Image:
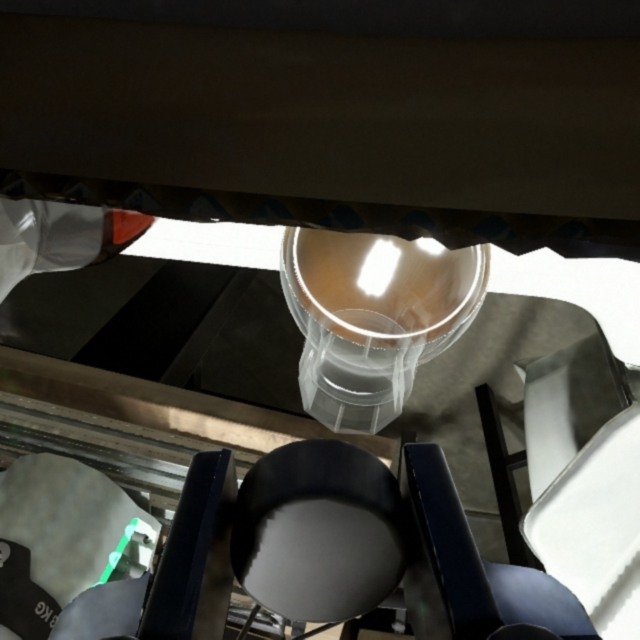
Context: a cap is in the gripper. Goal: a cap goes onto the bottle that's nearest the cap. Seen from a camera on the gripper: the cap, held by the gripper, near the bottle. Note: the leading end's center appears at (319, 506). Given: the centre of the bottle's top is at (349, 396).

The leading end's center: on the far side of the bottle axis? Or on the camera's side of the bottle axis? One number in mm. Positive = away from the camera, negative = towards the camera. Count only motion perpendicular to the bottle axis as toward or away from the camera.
-0.3

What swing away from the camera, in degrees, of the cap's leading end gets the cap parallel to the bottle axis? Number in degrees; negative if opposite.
-11

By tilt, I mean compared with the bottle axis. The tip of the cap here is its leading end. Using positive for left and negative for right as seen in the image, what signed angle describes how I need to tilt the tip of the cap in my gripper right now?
-10°

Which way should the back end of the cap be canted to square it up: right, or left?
It should be canted left.

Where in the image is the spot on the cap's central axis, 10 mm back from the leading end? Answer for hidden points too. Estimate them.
(319, 548)

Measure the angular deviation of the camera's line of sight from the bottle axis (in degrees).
41

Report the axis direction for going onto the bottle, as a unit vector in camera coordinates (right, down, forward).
[0.20, -0.53, 0.82]

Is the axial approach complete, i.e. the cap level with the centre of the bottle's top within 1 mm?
No

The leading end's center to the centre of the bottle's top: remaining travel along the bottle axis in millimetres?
31.8 mm

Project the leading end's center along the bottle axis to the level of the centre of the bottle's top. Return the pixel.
(347, 394)
